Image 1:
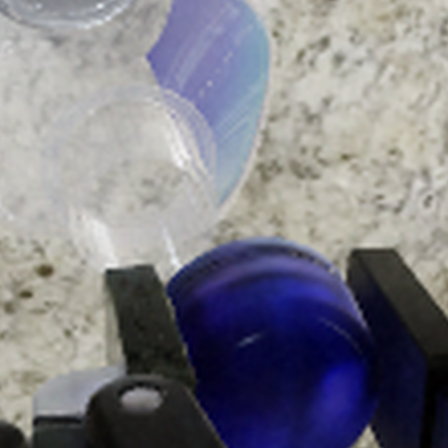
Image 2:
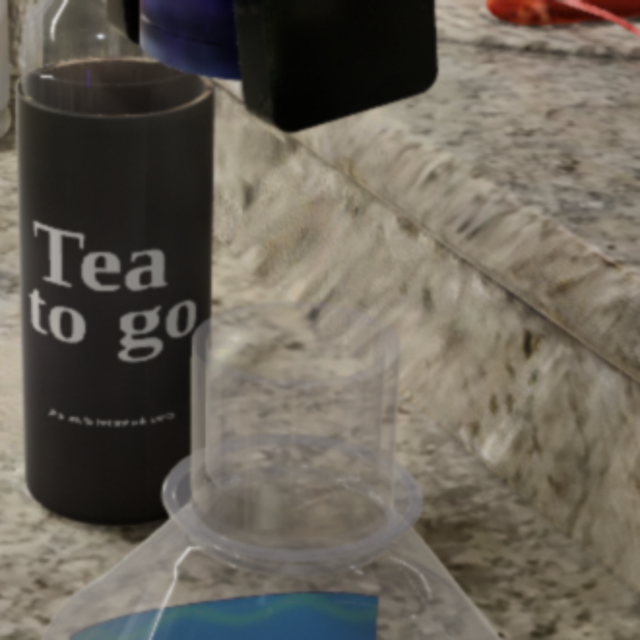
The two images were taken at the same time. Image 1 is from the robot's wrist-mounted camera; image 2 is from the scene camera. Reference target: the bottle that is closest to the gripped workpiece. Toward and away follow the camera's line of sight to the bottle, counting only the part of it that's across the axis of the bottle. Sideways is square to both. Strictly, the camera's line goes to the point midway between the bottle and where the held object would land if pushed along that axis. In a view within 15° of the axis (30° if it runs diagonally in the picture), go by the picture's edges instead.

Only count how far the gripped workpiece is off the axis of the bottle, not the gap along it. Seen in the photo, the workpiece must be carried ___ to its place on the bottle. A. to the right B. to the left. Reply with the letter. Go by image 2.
A
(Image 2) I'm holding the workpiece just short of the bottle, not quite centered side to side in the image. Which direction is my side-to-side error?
Leftward.
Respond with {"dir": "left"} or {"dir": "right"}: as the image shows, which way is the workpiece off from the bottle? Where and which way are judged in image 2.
{"dir": "left"}
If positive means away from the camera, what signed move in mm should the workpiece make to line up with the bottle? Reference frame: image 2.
-9.9 mm
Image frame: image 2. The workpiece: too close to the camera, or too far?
Too far
